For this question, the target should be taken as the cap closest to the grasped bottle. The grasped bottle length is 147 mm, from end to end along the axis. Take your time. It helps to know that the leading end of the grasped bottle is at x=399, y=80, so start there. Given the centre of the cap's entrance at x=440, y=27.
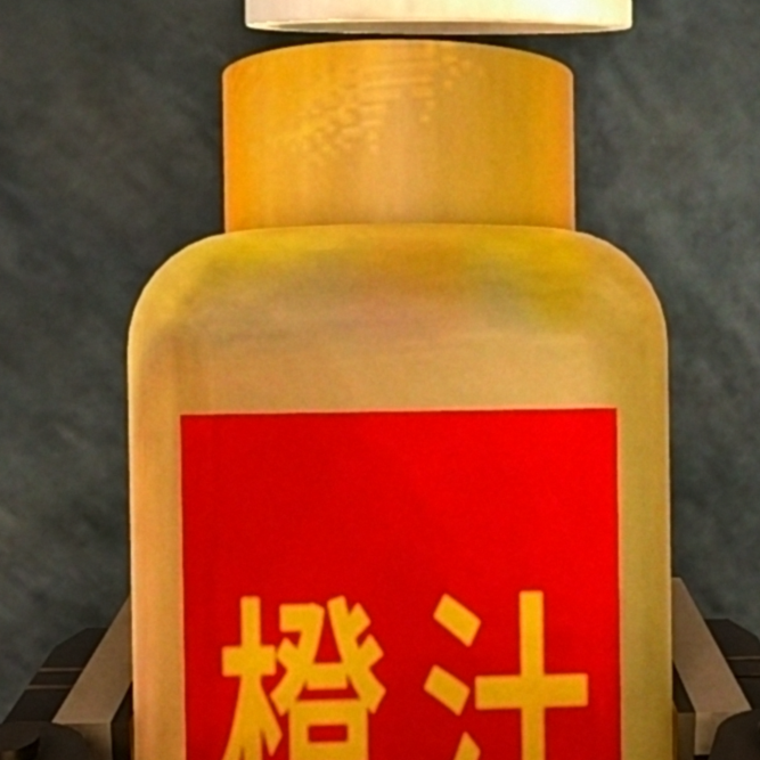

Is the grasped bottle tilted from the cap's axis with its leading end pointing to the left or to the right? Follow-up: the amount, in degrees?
0°
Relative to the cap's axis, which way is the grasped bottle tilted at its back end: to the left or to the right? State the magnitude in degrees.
0°
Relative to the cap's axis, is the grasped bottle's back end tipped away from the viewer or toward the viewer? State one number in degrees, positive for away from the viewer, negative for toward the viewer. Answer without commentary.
-12
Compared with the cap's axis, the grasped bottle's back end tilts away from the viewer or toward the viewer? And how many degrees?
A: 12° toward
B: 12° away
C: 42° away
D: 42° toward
A
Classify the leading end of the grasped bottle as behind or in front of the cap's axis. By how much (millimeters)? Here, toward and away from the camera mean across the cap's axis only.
Can't tell exactly from this view: somewhere between 13 mm in front and 0 mm. A closer look or another angle would help.
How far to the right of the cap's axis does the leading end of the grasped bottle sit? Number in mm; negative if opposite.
-4
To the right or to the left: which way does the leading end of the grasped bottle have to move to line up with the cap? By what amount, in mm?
Right, 4 mm
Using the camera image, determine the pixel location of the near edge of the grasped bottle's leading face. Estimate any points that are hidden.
x=395, y=39
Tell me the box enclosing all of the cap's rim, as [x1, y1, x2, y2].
[267, 21, 612, 33]
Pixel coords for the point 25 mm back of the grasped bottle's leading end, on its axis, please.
x=403, y=328
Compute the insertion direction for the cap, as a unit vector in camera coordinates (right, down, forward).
[0.00, -0.98, -0.21]
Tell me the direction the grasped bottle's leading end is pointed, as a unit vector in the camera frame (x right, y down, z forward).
[-0.01, -1.00, -0.01]
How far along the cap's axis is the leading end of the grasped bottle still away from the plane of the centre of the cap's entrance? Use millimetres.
5 mm
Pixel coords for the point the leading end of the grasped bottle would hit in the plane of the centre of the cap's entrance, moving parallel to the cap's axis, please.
x=398, y=26
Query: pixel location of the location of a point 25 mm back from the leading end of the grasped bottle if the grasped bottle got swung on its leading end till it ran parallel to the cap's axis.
x=403, y=324
